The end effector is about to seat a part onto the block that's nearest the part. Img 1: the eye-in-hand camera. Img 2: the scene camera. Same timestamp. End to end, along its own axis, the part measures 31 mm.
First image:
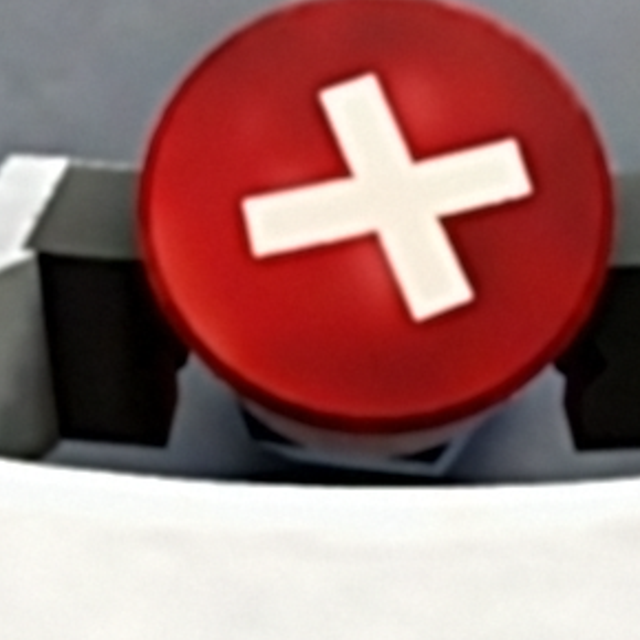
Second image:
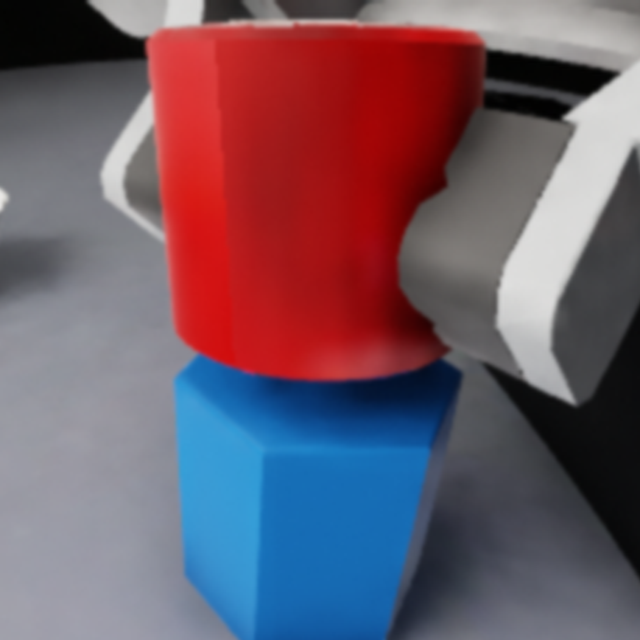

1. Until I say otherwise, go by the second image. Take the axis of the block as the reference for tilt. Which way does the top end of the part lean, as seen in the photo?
Left
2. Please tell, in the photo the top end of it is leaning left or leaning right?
left
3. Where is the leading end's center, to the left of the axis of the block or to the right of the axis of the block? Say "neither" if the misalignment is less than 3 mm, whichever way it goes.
neither
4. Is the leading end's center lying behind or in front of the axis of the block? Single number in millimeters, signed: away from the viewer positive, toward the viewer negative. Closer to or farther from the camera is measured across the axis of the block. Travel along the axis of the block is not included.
0.6
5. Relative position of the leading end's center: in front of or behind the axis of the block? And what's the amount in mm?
0.6 mm behind
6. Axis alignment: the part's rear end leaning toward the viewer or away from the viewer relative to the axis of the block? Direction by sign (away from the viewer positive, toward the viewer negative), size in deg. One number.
3
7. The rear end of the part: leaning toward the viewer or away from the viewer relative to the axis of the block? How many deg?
3° away
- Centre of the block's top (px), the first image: [363, 304]
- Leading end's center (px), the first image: [371, 289]
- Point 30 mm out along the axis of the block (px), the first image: [331, 223]
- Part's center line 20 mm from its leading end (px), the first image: [374, 235]
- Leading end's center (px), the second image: [318, 317]
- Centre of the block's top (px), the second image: [323, 369]
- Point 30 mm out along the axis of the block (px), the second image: [341, 96]
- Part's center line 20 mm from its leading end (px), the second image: [318, 131]
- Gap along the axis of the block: 6.1 mm
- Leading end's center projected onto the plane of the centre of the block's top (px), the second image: [315, 365]
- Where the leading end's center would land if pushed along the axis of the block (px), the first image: [375, 302]
